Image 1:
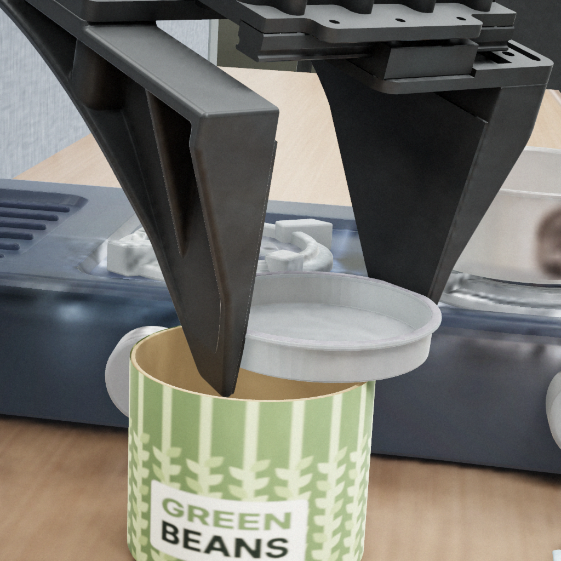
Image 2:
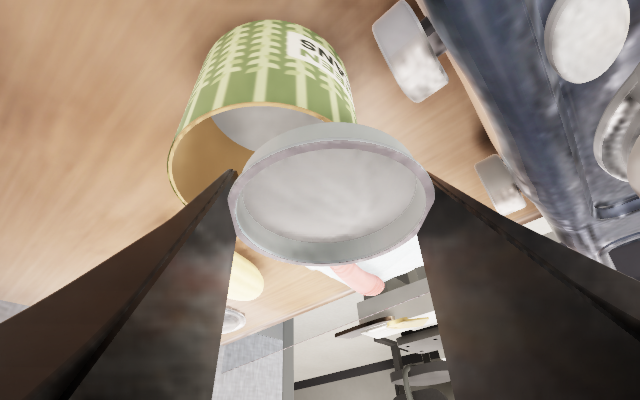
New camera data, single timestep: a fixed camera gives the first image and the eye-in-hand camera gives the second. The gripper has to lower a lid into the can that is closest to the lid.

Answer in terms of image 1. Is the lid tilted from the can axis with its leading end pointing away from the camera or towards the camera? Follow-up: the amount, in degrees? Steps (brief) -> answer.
If it were straight, the lid would be seen about 72° from end-on
It's seen about 71° from end-on
Its rear end leans 72 - 71 = 1° towards the camera, so its leading end points away from the camera
So: 1 degree away

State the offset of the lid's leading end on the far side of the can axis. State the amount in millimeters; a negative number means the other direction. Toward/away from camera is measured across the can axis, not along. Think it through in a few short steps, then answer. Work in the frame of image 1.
Image 1: leading end at (317, 343), can at (253, 357)
Image 2: leading end at (329, 193), can at (270, 186)
Let g be the gap along the axis, d the offset away from image 1's camera, and s the offset to the right in image 1
s ≈ 16.3 mm
In image 1 it looks 4.6 mm out along the axis: 0.95 g + 0.32 d - 0.01 s = 4.6
In image 2 it looks 1.2 mm out along the axis: 0.74 g - 0.56 d + 0.37 s = 1.2
Solving: g = 1.5 mm, d = 10.6 mm
So: 10.6
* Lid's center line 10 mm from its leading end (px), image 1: (319, 307)
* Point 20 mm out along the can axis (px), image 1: (257, 282)
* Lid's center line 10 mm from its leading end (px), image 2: (331, 217)
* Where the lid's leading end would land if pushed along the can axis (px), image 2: (328, 190)
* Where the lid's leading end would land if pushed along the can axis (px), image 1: (316, 348)
